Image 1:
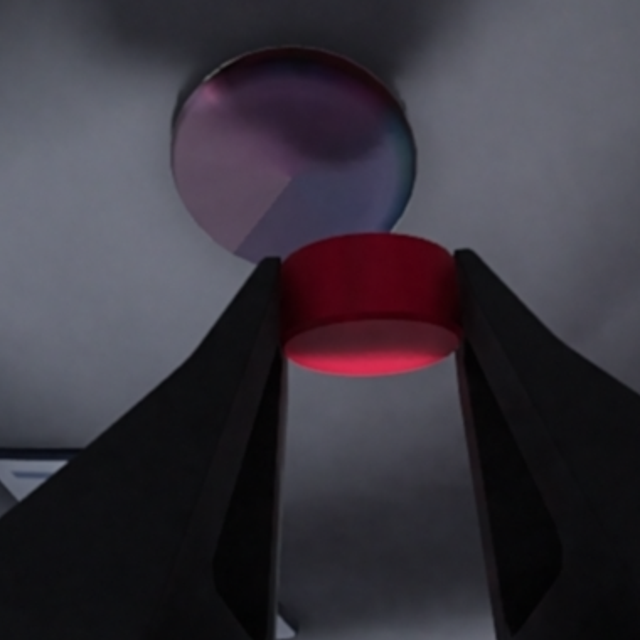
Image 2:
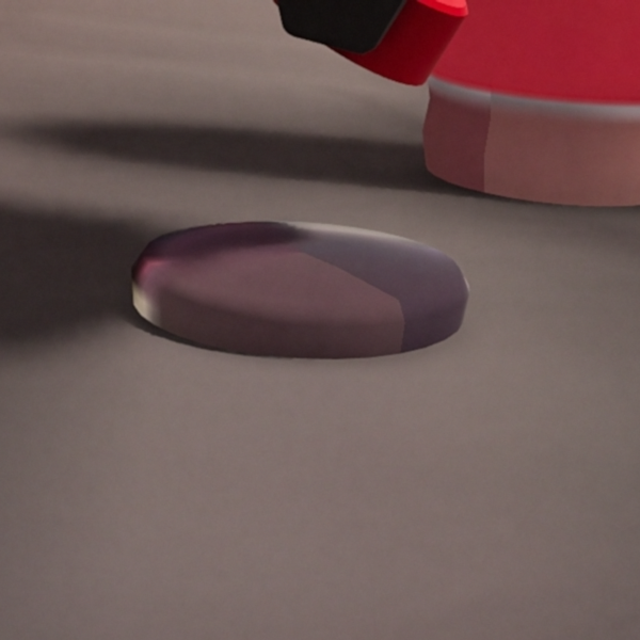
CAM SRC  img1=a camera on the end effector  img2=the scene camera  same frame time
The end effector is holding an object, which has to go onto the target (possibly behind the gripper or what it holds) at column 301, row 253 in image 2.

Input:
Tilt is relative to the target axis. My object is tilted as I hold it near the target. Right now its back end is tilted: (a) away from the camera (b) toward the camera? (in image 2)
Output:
b

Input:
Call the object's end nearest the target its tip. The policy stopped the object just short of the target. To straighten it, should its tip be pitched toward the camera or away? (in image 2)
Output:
Its tip should be pitched toward the camera.

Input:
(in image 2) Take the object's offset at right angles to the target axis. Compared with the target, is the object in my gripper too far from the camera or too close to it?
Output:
It's too far from the camera.

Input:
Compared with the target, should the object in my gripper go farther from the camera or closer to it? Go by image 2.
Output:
It should go closer to the camera.

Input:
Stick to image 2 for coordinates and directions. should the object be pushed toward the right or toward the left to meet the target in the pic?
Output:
toward the left

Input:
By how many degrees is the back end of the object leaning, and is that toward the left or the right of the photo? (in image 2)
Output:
26°, toward the right.

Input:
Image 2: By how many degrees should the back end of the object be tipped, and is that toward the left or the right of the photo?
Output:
26°, toward the left.

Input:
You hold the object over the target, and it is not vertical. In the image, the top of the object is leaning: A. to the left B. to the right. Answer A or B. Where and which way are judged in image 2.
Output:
B
